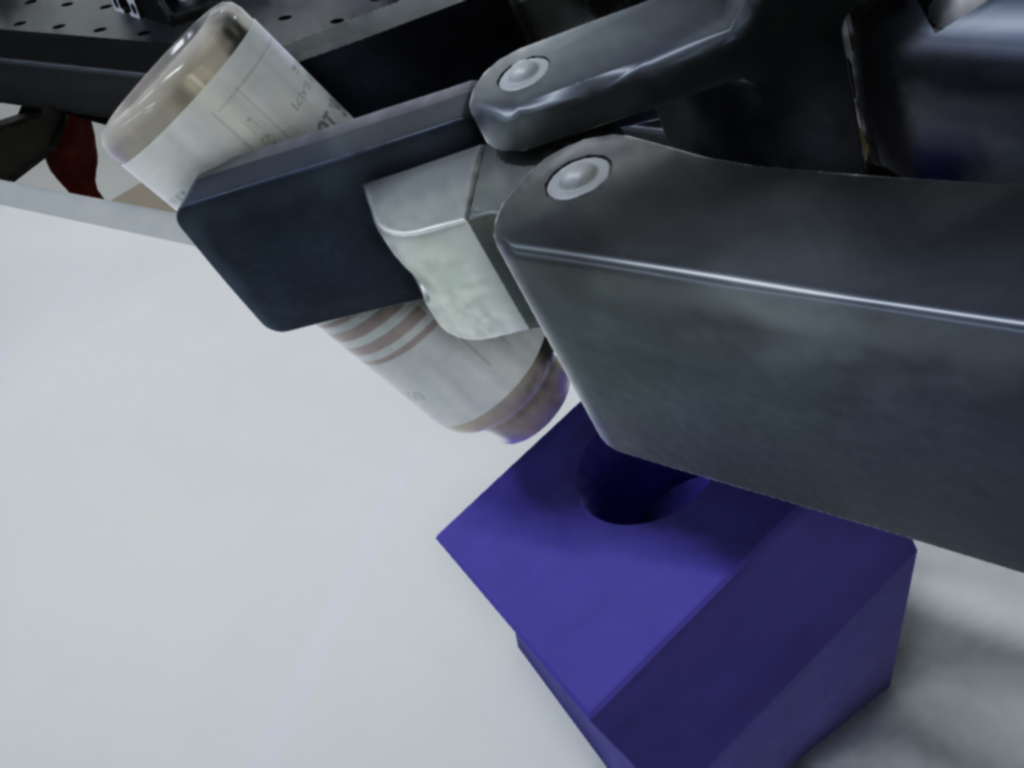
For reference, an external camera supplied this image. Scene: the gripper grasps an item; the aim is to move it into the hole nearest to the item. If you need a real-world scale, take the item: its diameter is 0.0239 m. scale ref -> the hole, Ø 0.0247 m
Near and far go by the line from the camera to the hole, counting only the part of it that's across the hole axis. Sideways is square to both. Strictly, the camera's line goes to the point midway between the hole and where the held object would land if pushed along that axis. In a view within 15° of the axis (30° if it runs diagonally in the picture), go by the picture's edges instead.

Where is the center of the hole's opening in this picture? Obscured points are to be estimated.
(648, 456)
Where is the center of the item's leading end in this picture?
(529, 401)
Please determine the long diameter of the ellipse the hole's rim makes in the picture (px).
164
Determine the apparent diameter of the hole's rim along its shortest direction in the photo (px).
112
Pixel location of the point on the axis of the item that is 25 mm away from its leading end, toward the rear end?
(420, 302)
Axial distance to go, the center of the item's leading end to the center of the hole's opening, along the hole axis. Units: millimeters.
11 mm
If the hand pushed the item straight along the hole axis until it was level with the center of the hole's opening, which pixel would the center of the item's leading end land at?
(562, 445)
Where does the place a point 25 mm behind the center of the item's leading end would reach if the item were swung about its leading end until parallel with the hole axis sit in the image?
(444, 287)
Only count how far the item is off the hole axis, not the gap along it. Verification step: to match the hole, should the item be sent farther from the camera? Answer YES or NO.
NO
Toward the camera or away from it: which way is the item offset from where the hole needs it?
Away
